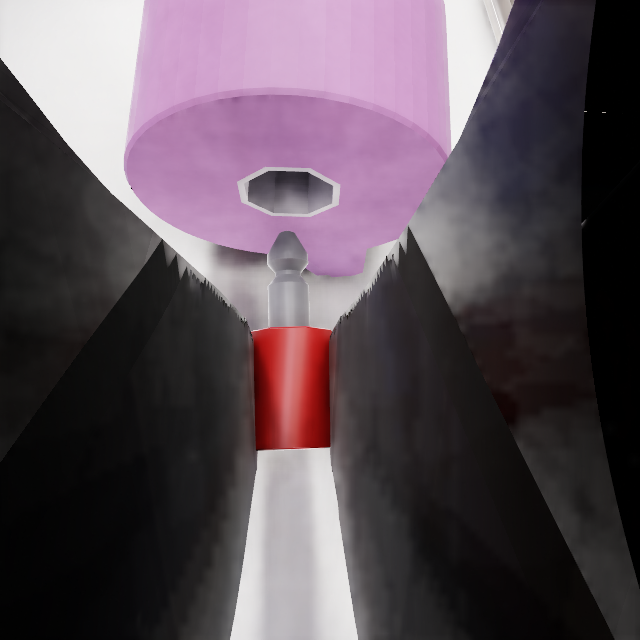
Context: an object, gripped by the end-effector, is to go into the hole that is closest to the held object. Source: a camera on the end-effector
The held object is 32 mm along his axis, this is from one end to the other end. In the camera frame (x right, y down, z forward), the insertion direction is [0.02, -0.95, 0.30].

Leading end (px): (286, 232)
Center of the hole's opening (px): (289, 193)
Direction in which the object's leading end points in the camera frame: [-0.03, -0.98, 0.18]
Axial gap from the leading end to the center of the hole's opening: 4.3 mm
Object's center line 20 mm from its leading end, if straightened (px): (281, 363)
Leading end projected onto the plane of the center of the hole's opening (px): (288, 206)
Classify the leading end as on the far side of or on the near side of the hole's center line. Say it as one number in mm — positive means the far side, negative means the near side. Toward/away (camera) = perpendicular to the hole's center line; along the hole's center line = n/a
3.8
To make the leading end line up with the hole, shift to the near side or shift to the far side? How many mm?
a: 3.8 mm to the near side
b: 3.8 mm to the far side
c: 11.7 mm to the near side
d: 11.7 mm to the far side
a
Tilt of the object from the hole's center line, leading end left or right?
Left
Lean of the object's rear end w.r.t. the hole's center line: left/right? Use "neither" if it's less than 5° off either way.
neither
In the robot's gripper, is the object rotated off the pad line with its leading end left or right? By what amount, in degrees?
0°
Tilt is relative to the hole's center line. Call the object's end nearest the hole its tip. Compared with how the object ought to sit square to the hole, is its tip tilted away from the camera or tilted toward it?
Toward it
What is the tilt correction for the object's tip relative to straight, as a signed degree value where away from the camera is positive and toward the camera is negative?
+7°
